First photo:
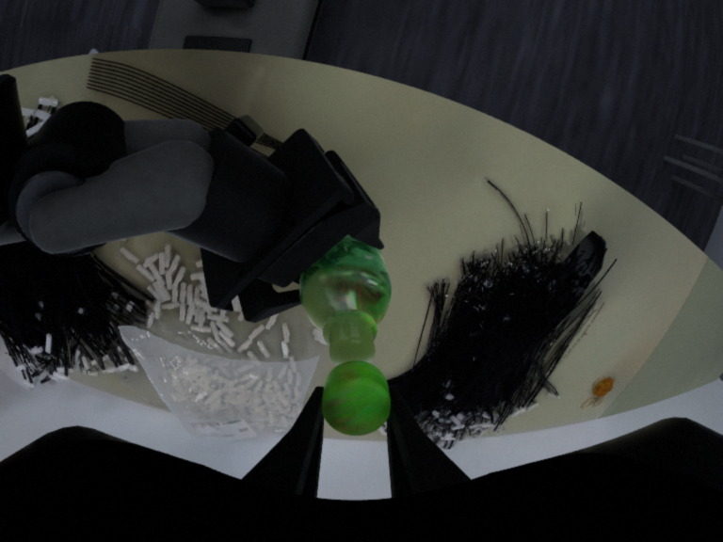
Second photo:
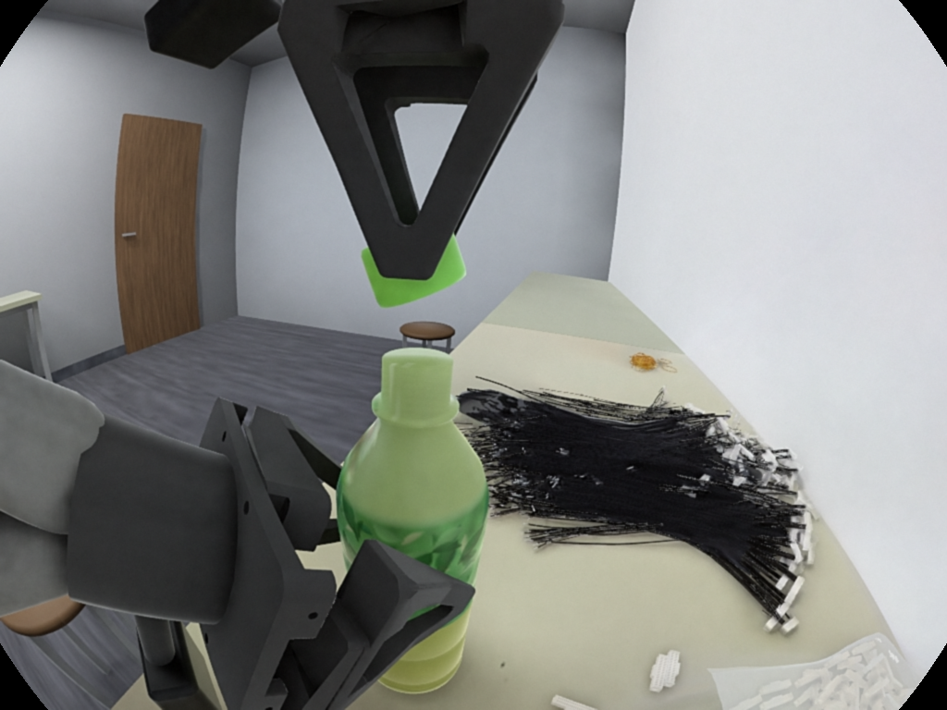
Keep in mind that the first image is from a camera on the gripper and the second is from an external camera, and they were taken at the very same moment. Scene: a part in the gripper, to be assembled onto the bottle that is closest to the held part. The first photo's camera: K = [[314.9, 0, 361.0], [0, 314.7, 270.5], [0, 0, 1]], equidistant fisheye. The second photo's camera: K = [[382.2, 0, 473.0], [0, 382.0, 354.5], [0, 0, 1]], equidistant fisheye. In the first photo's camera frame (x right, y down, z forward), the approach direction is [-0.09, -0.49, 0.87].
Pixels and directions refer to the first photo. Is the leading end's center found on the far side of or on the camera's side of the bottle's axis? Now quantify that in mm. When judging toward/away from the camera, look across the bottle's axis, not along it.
0 mm

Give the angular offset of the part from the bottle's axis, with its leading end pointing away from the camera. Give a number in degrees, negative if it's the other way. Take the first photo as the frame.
24

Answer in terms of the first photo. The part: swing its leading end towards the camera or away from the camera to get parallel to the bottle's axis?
towards

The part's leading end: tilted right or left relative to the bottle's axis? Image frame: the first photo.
right

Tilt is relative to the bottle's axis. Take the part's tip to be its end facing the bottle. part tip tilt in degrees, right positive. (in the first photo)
2
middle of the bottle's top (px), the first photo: (352, 353)
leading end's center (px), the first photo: (355, 388)
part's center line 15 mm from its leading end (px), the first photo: (356, 404)
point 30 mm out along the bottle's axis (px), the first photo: (357, 398)
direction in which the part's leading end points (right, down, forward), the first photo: [-0.03, -0.10, 0.99]
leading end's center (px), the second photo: (422, 288)
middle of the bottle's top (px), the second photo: (417, 358)
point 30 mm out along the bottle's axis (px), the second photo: (422, 269)
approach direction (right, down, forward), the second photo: [-0.09, 0.94, 0.32]
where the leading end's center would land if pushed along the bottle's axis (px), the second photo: (419, 358)
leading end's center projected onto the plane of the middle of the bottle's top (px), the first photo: (352, 354)
